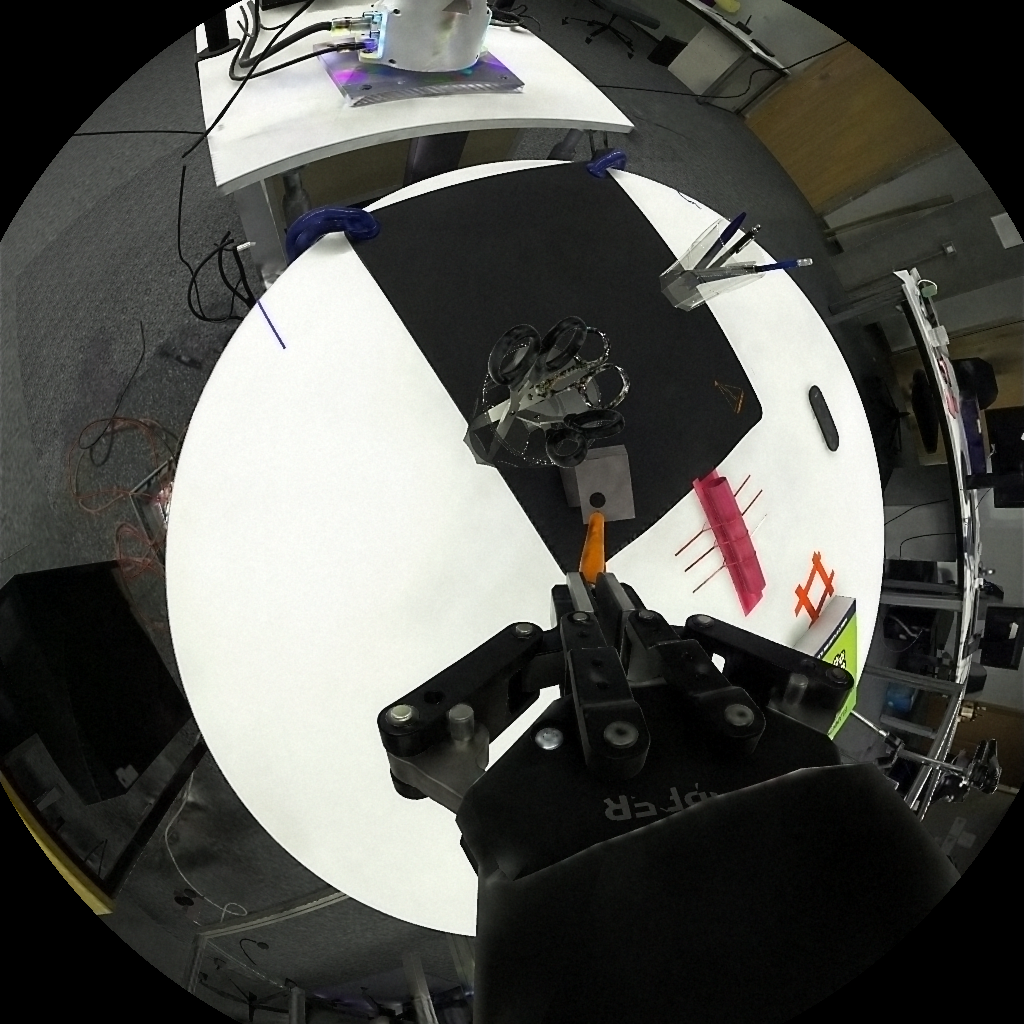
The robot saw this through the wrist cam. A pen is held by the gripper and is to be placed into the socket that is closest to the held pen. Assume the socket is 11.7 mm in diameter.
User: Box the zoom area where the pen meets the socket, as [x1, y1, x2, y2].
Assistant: [550, 460, 650, 560]
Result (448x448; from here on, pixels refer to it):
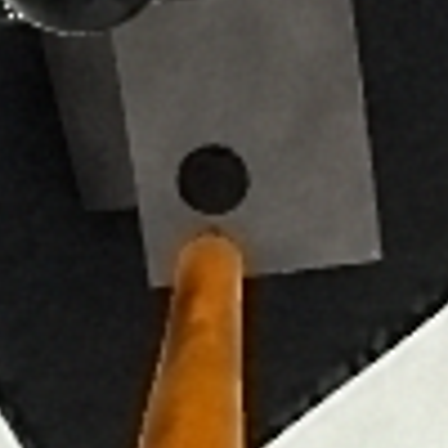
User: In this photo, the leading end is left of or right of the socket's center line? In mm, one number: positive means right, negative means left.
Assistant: +0.6
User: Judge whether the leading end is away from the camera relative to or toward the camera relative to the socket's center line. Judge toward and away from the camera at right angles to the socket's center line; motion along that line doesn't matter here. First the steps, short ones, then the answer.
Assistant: Leading end at (213, 230), socket at (212, 180)
Gap along the axis ≈ 1.8 mm
Pushed straight in, it lands at (213, 227)
Its miss has a component of 47.2 px away from the camera
Scale that way ≈ 5.97 px/mm
Offset = 47.2 / 5.97 = 7.9 mm
So: away
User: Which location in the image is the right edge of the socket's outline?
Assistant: (249, 182)
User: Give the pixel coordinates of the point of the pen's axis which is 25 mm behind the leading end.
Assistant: (209, 280)
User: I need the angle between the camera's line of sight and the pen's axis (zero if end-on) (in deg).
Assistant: 17 degrees
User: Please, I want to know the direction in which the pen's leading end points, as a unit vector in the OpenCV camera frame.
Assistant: [0.23, -0.29, 0.93]
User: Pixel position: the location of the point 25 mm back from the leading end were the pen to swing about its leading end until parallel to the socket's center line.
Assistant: (210, 281)
